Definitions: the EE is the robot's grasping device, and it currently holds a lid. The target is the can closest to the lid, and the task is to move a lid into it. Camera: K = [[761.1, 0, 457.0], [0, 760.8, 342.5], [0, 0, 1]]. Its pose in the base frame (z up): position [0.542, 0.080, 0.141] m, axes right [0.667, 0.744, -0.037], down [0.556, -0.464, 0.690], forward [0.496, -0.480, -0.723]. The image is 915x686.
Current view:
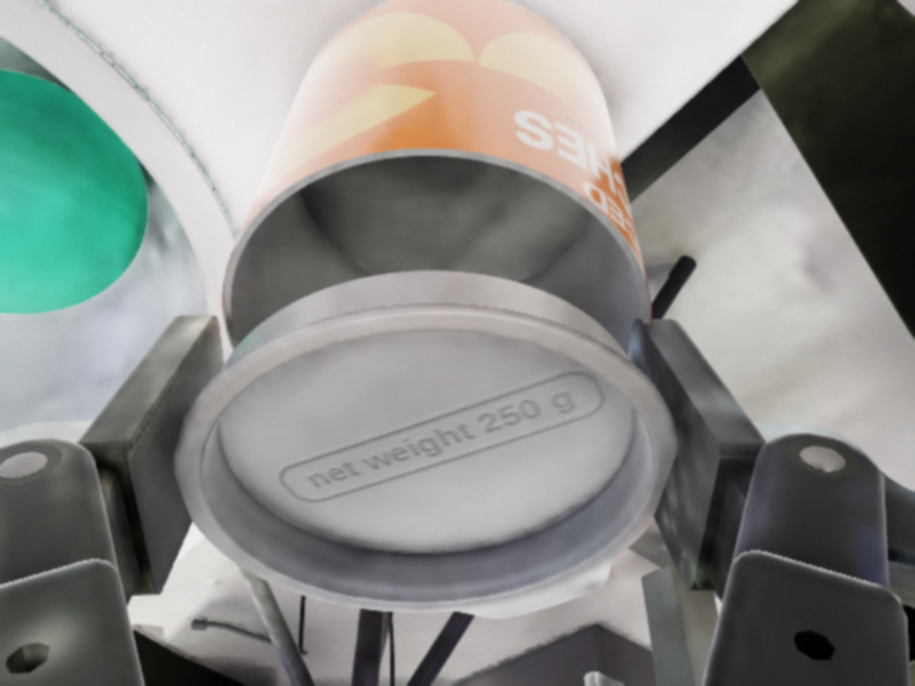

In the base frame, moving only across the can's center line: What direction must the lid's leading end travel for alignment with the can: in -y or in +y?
+y

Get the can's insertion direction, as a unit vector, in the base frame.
[0.00, 0.00, -1.00]

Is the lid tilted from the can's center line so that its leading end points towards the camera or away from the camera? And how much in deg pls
0°

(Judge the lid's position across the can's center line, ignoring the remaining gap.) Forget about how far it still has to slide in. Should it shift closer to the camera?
Yes

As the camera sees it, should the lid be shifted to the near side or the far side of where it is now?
the near side

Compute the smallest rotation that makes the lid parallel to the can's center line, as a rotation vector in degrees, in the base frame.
[3, -3, 0]

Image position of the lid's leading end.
(429, 438)

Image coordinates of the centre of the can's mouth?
(436, 336)

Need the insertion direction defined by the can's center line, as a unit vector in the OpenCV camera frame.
[0.04, -0.69, 0.72]

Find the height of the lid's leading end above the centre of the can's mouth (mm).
15.7 mm

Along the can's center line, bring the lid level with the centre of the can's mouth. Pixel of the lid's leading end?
(435, 360)
